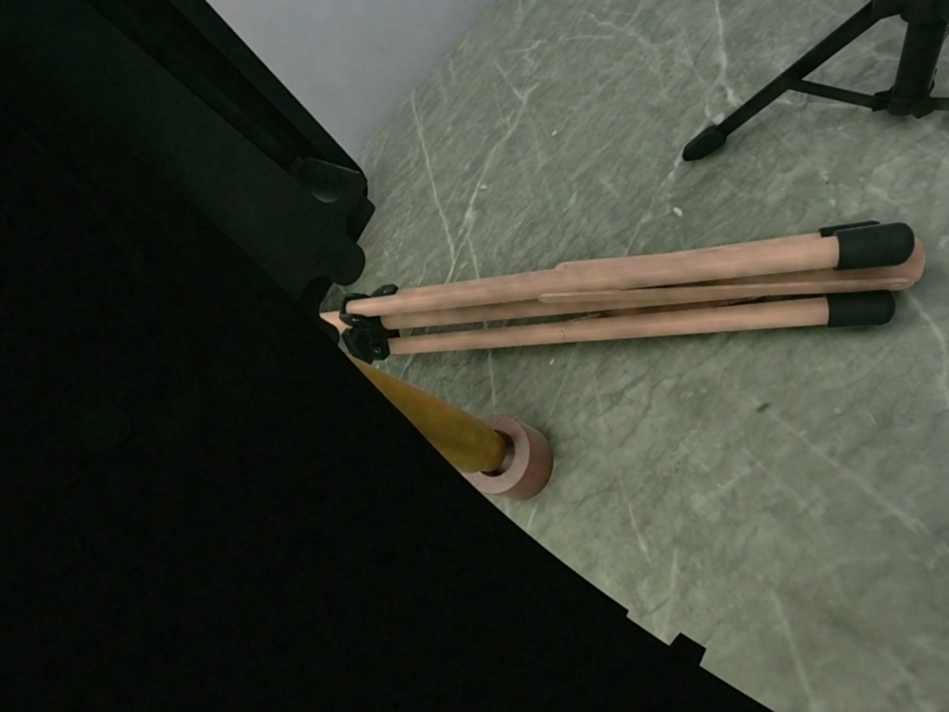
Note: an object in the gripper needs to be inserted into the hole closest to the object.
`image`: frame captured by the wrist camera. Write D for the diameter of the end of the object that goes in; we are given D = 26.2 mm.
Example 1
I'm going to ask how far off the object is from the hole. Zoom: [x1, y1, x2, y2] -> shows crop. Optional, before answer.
[360, 400, 540, 580]
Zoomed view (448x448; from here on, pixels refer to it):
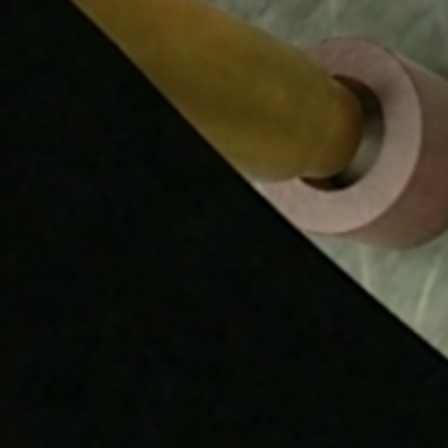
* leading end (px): (322, 128)
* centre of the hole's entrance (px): (333, 132)
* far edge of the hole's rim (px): (288, 115)
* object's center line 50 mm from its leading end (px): (204, 88)
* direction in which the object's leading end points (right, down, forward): [0.51, 0.34, 0.79]
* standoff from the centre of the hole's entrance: 2.5 mm
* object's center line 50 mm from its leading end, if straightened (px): (196, 81)
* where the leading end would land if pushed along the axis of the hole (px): (327, 130)

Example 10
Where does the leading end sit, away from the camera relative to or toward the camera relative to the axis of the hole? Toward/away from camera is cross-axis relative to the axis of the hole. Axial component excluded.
away

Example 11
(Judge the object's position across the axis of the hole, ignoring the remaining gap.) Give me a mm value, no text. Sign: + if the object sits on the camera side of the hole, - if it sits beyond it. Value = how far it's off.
-1.7

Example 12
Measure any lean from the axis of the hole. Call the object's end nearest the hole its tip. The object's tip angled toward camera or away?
away

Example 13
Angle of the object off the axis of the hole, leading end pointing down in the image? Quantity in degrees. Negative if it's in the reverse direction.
-1
